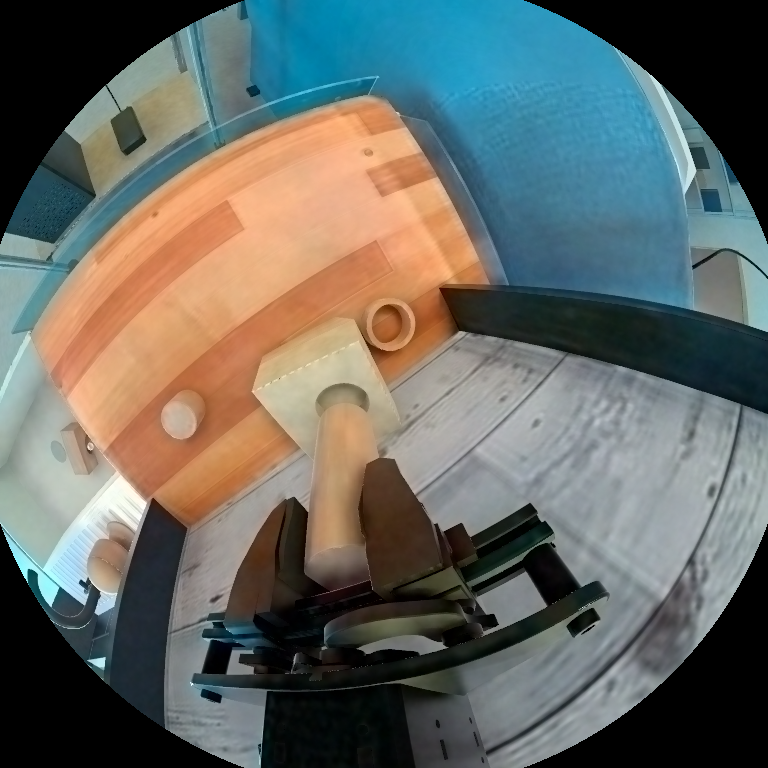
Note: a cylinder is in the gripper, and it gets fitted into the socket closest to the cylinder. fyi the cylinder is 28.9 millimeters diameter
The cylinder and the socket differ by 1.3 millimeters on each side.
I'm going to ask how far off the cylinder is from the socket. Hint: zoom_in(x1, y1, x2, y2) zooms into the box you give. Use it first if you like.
zoom_in(190, 310, 500, 620)
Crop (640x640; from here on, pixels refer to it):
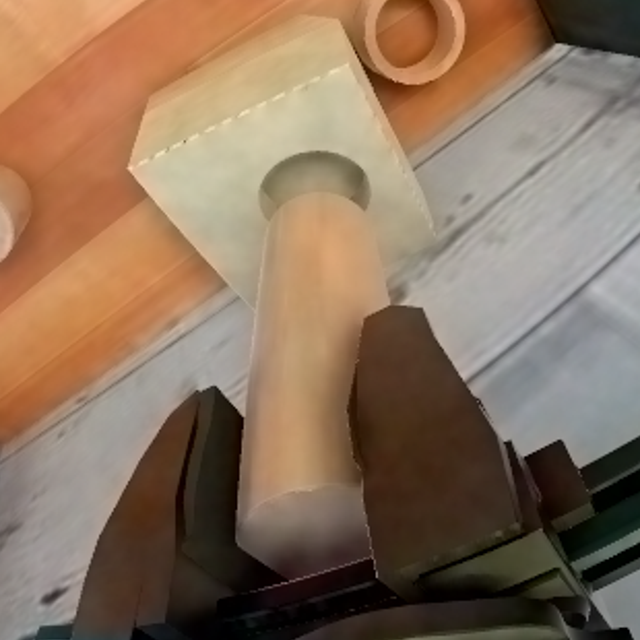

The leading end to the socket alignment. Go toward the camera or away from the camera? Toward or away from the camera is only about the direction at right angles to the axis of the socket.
Toward

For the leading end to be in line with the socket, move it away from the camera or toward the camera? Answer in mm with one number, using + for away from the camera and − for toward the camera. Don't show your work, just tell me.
-3.4

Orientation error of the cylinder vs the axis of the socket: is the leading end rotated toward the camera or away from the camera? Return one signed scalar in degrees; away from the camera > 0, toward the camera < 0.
16.1

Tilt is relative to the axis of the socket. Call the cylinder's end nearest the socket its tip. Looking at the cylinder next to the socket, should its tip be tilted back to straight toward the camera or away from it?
Its tip should be tilted back toward the camera.

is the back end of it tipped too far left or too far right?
left
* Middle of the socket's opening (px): (314, 197)
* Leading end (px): (320, 242)
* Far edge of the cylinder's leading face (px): (325, 288)
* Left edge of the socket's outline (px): (258, 203)
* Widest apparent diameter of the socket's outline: 113 px
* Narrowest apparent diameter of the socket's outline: 87 px
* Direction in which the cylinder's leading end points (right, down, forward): [-0.14, -0.34, 0.93]
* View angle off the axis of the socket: 40.1 deg
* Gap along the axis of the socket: 14.4 mm
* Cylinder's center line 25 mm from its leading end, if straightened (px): (330, 316)
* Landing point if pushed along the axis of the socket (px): (315, 206)
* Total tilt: 16.3 deg
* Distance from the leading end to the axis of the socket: 3.4 mm
